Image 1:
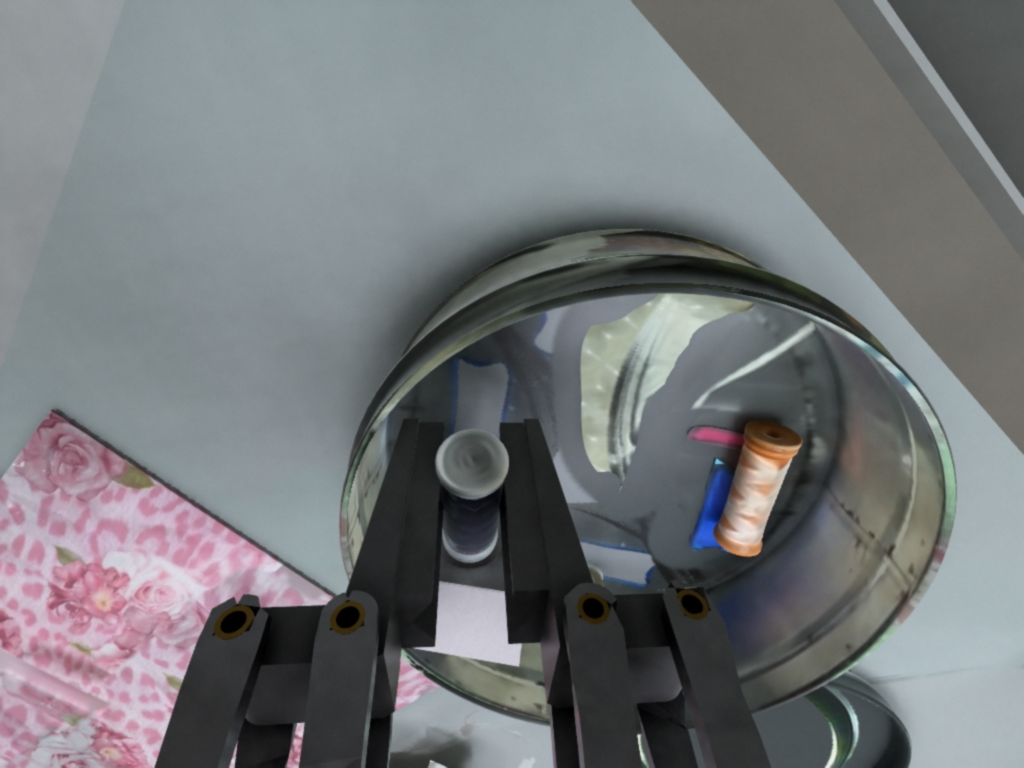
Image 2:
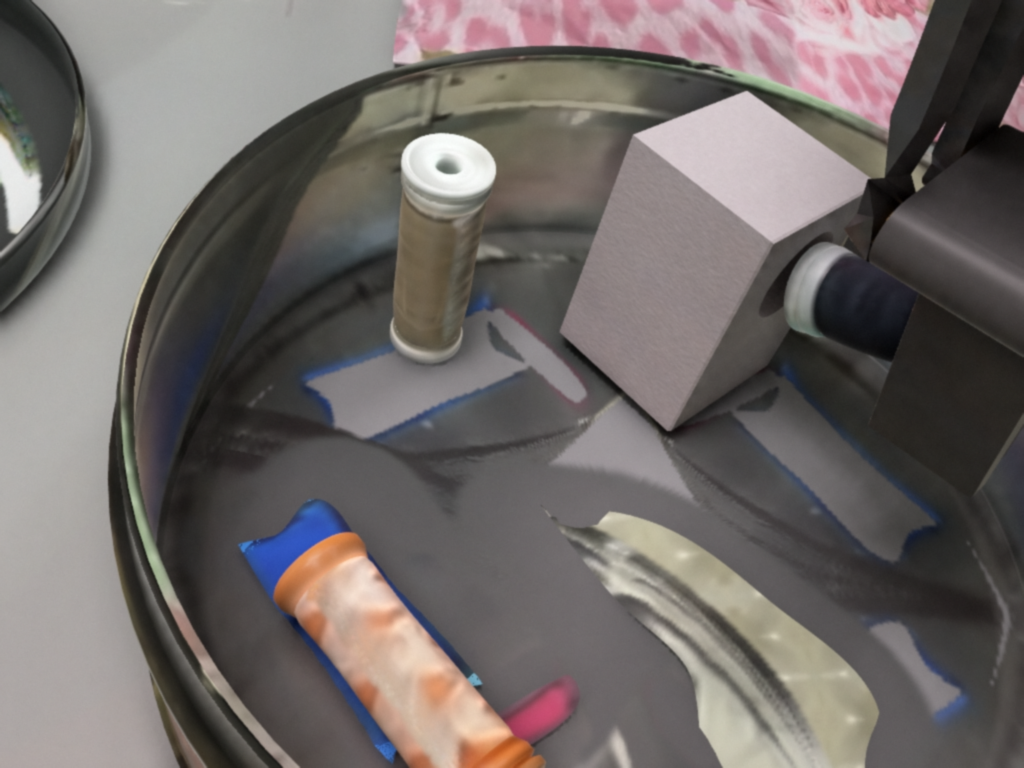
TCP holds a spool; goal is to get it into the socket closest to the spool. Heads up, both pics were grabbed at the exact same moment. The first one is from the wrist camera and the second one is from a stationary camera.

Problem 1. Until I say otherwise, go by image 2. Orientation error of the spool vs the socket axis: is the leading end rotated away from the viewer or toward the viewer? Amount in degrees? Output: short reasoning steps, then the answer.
If it were straight, the spool would be seen about 77° from end-on
It's seen about 58° from end-on
Its tail end leans 77 - 58 = 19° toward the viewer, so its leading end points away from the viewer
So: away, 19°
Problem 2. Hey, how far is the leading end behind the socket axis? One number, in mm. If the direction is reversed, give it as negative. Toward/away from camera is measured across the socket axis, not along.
-0.1
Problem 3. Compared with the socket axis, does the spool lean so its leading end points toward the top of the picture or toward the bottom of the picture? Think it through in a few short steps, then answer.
Leading end at (811, 286)
20 mm back along its center line: (893, 313)
If it were straight, that would be at (885, 344)
The difference has a component of 29.3 px toward the top of the picture
At about 5.05 px/mm, that's 29.3 / 5.05 = 5.8 mm
Its tail end leans asin(5.8 / 20) = 17° that way, so its leading end points toward the bottom of the picture
So: down
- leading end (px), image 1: (470, 535)
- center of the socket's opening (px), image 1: (470, 543)
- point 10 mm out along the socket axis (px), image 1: (470, 522)
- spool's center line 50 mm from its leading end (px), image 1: (471, 473)
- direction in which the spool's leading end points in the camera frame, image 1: [-0.08, 0.60, 0.79]
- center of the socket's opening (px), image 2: (796, 275)
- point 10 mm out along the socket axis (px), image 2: (832, 303)
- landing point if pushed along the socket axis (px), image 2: (796, 275)
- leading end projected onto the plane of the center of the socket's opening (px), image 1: (470, 543)
